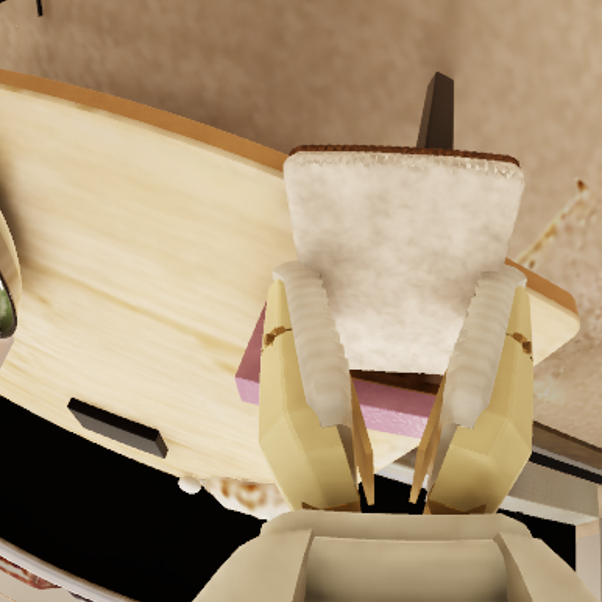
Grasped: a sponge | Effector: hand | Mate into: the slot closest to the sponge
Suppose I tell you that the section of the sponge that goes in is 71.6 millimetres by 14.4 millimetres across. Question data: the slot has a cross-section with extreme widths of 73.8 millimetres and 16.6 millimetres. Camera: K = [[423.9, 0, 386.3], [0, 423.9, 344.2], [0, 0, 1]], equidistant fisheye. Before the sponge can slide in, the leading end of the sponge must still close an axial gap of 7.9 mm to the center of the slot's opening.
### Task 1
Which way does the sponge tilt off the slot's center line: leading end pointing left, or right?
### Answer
right
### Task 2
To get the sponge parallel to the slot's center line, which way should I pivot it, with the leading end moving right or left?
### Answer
left
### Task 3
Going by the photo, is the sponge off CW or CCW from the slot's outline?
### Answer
It's off 6° CCW.
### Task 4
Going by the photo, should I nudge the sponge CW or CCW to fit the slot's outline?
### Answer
Nudge it 6° CW.
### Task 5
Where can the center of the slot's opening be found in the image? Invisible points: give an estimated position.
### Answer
(392, 371)
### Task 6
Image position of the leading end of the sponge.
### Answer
(394, 362)
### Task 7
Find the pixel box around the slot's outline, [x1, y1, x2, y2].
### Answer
[313, 342, 466, 400]
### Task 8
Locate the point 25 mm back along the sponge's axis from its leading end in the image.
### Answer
(396, 328)
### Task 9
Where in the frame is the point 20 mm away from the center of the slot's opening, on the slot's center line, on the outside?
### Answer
(399, 347)
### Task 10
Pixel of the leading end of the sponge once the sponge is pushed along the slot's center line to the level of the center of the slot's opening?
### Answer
(392, 371)
